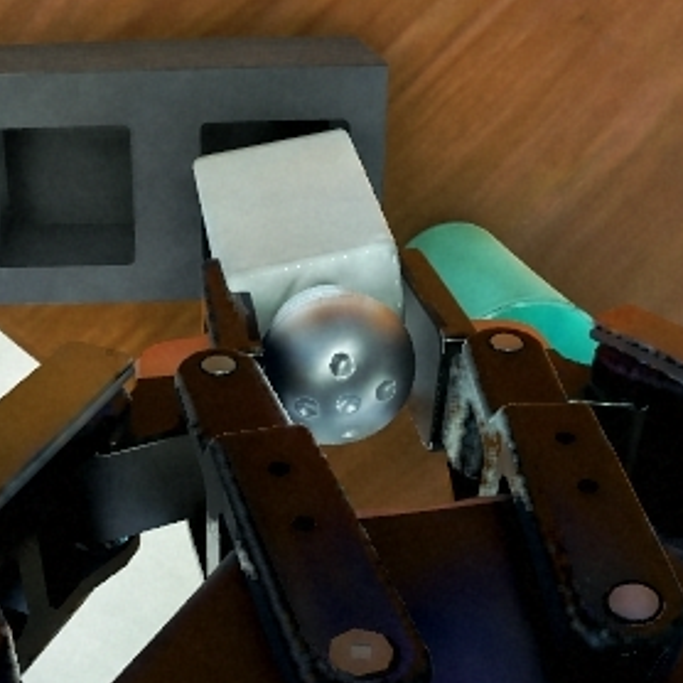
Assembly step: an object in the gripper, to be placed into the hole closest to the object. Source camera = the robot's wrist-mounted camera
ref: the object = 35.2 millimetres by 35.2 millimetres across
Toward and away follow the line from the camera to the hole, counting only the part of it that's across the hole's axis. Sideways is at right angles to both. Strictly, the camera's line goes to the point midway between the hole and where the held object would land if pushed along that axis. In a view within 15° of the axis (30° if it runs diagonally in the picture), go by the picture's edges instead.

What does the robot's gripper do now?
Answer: Turn the object 10.2° clockwise, as seen from its back end. Then push it straight in.
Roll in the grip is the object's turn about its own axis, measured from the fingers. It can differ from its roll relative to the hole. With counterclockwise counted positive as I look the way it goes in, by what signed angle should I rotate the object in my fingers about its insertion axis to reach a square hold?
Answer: -9.7°
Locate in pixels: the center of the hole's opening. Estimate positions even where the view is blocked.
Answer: (275, 192)
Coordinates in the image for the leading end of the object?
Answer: (282, 214)
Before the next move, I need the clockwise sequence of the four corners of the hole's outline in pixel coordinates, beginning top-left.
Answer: (199, 122), (350, 118), (345, 257), (202, 262)
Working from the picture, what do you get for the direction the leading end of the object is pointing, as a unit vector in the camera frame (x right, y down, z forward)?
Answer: [-0.03, -0.32, 0.95]
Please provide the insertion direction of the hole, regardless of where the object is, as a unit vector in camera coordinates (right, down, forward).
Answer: [-0.03, -0.32, 0.95]
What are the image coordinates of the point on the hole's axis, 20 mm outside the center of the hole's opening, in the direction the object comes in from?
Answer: (285, 222)
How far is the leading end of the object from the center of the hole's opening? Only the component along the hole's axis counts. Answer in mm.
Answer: 15.5 mm
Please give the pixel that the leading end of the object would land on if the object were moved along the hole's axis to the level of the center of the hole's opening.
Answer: (274, 191)
